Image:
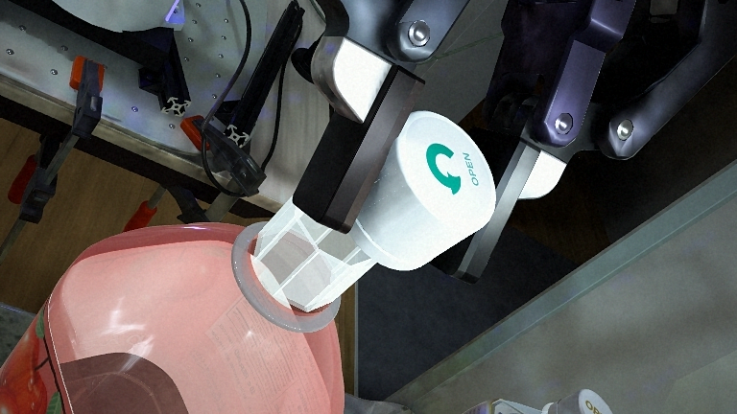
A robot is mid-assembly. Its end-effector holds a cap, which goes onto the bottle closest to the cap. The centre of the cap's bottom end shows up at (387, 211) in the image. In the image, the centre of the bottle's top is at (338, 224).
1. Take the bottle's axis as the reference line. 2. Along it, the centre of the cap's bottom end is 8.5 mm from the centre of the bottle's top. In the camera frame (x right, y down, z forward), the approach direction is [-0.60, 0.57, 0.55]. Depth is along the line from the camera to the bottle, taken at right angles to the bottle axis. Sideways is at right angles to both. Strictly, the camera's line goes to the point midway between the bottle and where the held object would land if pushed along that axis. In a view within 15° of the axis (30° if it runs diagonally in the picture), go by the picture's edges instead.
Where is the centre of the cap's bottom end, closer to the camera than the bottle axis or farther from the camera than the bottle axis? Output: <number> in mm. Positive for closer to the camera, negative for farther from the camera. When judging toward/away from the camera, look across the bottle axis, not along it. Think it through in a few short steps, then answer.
Leading end at (387, 211), bottle at (338, 224)
Gap along the axis ≈ 8.5 mm
Pushed straight on, it lands at (366, 230)
Its miss has a component of 16.6 px farther from the camera
Scale that way ≈ 2.35 px/mm
Offset = 16.6 / 2.35 = 7.1 mm
Answer: -7.1

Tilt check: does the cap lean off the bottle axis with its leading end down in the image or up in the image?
Up

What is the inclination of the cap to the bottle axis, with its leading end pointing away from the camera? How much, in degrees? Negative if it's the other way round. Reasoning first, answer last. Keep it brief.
Leading end at (387, 211)
20 mm back along its center line: (441, 173)
If it were straight, that would be at (440, 161)
The difference has a component of 6.4 px closer to the camera
At about 2.0 px/mm, that's 6.4 / 2.0 = 3.2 mm
Its rear end leans asin(3.2 / 20) = 9° that way, so its leading end points farther from the camera
Answer: 9

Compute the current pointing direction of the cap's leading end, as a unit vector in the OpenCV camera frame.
[-0.59, 0.44, 0.68]
